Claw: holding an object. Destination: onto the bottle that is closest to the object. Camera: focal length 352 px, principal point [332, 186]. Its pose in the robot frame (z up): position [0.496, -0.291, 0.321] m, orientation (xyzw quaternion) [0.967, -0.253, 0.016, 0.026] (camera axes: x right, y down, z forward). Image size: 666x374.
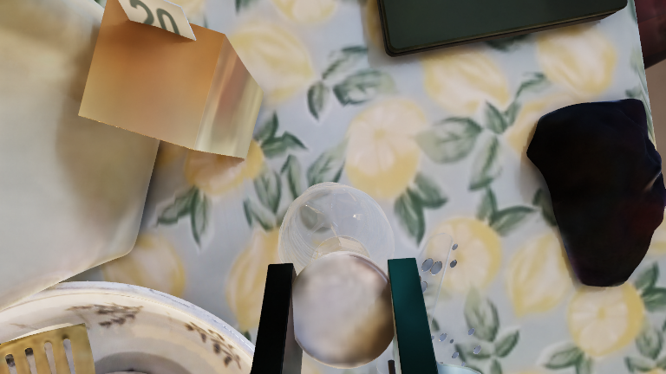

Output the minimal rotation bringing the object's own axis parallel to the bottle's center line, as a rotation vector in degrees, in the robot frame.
[12, 2, 0]
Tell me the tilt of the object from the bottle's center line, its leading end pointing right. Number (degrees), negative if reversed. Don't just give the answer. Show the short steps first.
Leading end at [345, 300]
10 mm back along its center line: [343, 307]
If it were straight, that would be at [348, 314]
The difference has a component of 3.5 px left
At about 3.87 px/mm, that's 3.5 / 3.87 = 0.9 mm
Its back end leans asin(0.9 / 10) = 5° that way, so its leading end points right
=> +5
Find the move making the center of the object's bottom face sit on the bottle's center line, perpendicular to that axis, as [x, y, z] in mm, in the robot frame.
[1.2, -1.2, 0.0]
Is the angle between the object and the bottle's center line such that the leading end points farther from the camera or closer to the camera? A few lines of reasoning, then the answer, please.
If it were straight, the object would be seen about 21° from end-on
It's seen about 11° from end-on
Its back end leans 21 - 11 = 10° closer to the camera, so its leading end points farther from the camera
=> Farther
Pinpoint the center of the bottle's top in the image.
[343, 272]
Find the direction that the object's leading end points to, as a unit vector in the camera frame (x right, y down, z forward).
[0.09, 0.12, 0.99]
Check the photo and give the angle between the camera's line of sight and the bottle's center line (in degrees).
17
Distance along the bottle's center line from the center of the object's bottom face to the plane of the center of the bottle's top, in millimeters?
29.2 mm
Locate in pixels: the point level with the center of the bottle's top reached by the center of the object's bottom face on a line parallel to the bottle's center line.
[339, 271]
